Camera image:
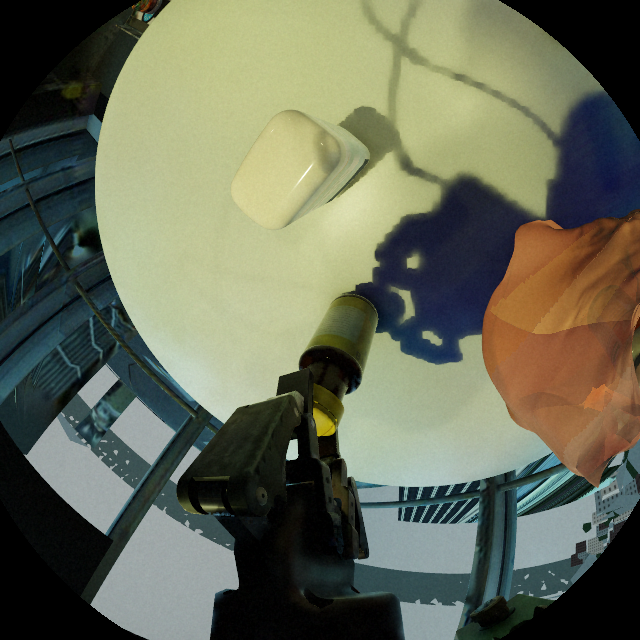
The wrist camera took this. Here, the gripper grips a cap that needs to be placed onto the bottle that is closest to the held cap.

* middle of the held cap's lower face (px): [316, 401]
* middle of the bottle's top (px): [317, 399]
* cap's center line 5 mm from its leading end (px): [313, 407]
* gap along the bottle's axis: 3.2 mm
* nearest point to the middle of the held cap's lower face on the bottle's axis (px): [316, 402]
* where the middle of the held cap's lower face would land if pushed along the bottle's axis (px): [318, 397]
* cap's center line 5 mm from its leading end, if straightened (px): [314, 407]

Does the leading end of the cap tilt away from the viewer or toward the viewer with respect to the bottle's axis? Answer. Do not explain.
toward

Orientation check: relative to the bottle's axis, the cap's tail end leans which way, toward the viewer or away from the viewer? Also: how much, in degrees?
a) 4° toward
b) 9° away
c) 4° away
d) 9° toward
c

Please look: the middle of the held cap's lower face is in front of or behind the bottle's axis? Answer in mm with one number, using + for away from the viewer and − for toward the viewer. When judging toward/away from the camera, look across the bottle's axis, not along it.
-2.0

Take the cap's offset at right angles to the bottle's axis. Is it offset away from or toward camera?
Toward

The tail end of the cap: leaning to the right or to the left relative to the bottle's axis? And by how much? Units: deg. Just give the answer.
left, 5°
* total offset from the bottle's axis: 2.0 mm
